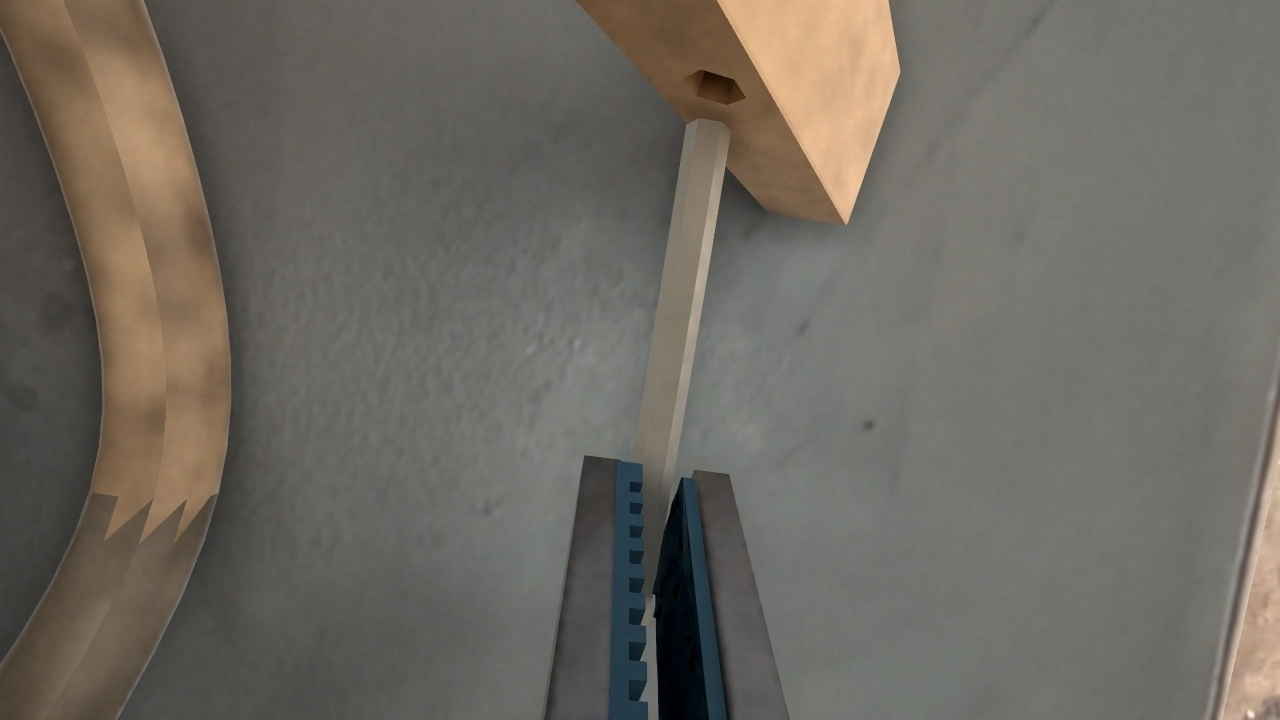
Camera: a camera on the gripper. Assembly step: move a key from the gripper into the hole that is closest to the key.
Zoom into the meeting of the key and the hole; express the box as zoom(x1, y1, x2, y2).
zoom(530, 40, 860, 370)
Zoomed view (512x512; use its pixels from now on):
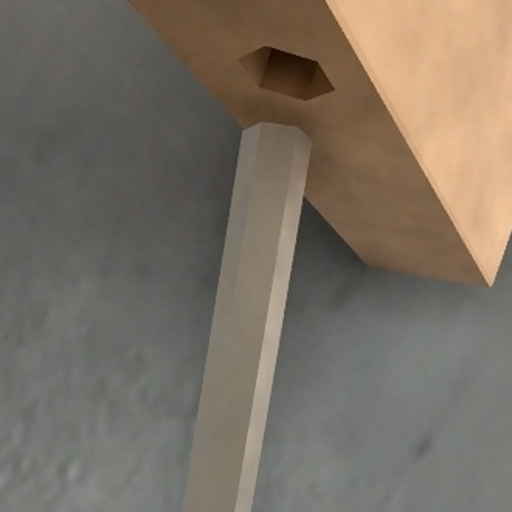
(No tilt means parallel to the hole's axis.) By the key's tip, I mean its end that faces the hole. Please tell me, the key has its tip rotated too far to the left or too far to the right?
Too far to the left.
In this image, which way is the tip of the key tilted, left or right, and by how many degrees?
Left, 9 degrees
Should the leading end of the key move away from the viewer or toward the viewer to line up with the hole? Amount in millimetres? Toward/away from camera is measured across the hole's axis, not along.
9 mm toward
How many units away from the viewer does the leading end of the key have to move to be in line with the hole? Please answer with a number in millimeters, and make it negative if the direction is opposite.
-9
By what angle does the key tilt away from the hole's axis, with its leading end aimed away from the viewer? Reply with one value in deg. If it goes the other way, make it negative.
-1
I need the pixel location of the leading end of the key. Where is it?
(277, 135)
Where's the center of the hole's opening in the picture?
(286, 74)
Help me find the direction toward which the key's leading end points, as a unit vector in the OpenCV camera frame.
[0.15, -0.99, -0.08]
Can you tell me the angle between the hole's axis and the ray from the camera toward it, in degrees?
66
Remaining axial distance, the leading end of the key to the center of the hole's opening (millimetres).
2 mm
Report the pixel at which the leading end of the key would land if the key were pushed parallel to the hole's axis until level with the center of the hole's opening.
(283, 117)
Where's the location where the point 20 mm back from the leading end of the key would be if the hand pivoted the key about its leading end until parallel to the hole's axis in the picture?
(215, 324)
